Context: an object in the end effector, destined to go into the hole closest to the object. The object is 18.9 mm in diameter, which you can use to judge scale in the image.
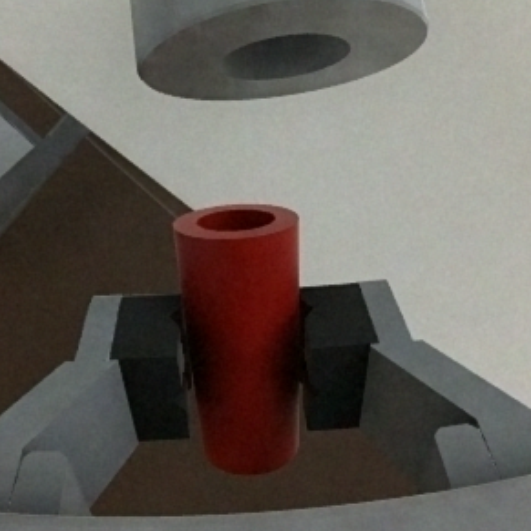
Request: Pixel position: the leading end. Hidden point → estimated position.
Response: (235, 219)
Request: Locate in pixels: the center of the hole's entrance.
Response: (285, 58)
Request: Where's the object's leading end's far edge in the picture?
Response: (238, 204)
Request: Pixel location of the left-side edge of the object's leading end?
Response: (173, 223)
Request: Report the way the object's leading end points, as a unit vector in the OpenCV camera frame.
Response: [-0.05, -0.95, -0.29]
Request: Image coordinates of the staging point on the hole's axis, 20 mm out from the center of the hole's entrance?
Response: (304, 182)
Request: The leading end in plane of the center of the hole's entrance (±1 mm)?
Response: no
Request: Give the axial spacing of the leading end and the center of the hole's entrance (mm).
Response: 24.1
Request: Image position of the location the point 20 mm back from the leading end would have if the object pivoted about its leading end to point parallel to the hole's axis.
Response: (254, 350)
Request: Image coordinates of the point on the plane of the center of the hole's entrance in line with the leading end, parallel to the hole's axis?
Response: (214, 67)
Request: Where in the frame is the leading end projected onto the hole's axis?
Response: (309, 209)
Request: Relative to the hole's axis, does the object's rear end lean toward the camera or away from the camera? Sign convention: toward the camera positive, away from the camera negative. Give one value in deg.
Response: -19.0
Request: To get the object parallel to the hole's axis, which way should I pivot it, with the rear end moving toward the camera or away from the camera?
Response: toward
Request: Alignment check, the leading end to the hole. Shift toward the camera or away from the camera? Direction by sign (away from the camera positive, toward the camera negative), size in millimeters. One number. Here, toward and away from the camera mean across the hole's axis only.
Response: 1.2
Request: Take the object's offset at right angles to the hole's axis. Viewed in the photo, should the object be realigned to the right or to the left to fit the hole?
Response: Right
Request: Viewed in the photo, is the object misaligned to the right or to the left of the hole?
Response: Left
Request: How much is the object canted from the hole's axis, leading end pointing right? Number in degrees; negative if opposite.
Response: 5.5
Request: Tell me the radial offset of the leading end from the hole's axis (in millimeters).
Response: 11.2
